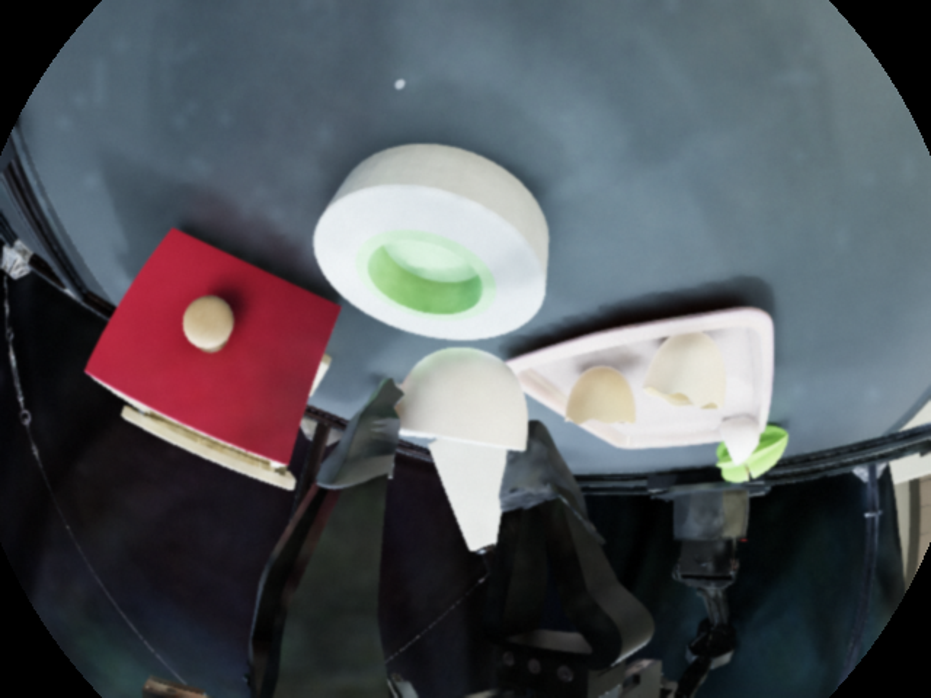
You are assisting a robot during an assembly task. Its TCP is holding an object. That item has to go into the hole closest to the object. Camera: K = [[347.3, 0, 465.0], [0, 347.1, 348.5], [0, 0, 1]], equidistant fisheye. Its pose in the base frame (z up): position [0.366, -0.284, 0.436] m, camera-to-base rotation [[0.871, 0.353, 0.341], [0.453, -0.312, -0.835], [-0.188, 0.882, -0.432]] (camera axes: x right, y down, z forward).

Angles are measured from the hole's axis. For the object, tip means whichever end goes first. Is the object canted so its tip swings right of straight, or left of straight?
Left
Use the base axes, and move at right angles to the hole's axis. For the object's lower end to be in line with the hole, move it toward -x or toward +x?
-x
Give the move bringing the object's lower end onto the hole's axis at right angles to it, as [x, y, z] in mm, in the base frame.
[-18.0, -11.0, 0.0]
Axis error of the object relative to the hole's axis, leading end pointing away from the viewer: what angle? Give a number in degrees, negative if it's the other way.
-9.8
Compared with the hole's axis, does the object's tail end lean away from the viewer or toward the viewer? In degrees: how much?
away, 9.8°
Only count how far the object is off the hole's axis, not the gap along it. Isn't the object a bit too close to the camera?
Yes
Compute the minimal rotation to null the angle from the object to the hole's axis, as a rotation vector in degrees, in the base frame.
[-9, -6, 0]
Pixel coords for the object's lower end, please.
(471, 352)
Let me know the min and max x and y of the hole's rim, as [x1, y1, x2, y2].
[367, 240, 482, 314]
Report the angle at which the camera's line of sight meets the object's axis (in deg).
74.8°
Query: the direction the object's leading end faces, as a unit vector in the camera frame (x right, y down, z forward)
[0.17, -0.95, 0.27]
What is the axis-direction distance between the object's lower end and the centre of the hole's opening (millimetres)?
24 mm
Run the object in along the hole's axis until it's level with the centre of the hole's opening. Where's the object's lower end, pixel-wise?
(484, 288)
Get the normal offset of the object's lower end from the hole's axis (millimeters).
21 mm
